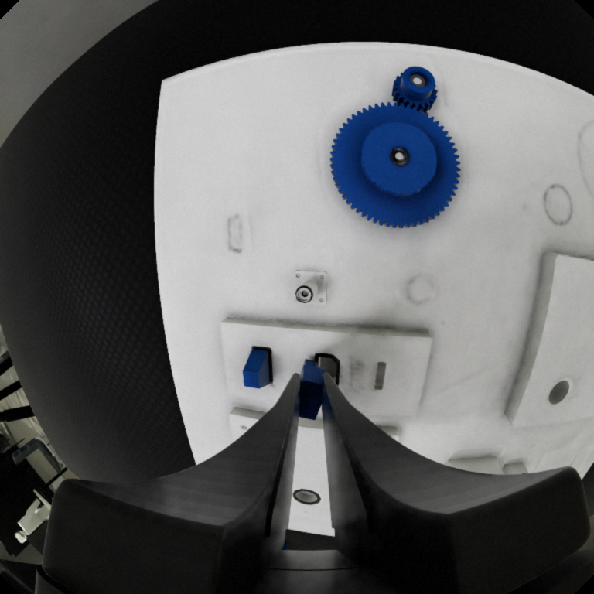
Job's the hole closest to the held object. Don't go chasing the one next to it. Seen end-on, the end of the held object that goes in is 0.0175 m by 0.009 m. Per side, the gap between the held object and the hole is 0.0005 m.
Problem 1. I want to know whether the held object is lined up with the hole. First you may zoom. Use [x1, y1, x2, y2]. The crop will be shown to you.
[260, 320, 360, 420]
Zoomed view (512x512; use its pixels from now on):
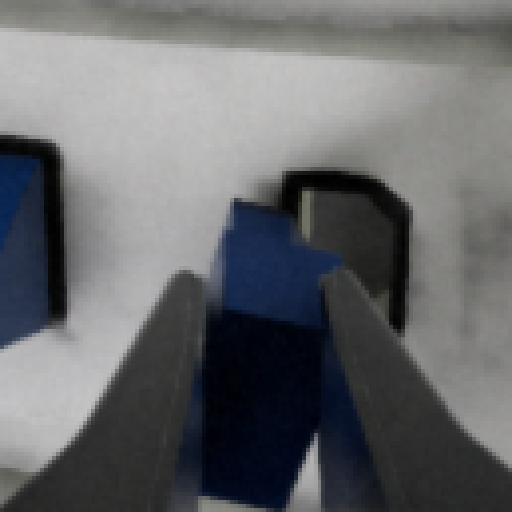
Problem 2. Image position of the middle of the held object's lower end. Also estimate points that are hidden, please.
(252, 279)
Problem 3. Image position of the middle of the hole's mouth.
(344, 270)
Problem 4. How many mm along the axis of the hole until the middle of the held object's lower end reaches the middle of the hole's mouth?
4 mm
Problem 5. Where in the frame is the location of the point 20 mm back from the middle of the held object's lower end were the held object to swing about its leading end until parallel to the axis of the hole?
(210, 384)
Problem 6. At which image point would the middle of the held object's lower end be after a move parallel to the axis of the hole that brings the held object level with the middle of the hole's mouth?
(258, 263)
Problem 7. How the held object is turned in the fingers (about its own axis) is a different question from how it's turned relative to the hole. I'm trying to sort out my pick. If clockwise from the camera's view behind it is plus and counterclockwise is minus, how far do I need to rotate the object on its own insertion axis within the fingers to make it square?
-15°
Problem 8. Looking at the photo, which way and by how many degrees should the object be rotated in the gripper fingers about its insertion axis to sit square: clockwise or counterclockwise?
counterclockwise, 15°
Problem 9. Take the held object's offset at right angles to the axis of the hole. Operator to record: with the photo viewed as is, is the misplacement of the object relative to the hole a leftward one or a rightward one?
Leftward
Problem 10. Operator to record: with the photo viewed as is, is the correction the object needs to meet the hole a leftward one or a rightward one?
Rightward
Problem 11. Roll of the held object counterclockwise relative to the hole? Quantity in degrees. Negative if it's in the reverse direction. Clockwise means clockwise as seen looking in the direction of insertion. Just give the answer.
-15
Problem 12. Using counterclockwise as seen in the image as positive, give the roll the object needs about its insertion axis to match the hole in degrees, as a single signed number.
15
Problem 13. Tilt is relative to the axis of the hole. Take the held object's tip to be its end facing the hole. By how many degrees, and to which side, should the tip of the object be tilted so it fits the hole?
11° to the right
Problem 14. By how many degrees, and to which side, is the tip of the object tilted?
11° to the left
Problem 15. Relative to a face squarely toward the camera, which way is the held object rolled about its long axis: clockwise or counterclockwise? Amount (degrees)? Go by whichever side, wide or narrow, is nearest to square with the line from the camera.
clockwise, 17 deg
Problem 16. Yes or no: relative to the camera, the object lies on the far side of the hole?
Yes
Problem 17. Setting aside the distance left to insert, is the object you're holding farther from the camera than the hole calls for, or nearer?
Farther
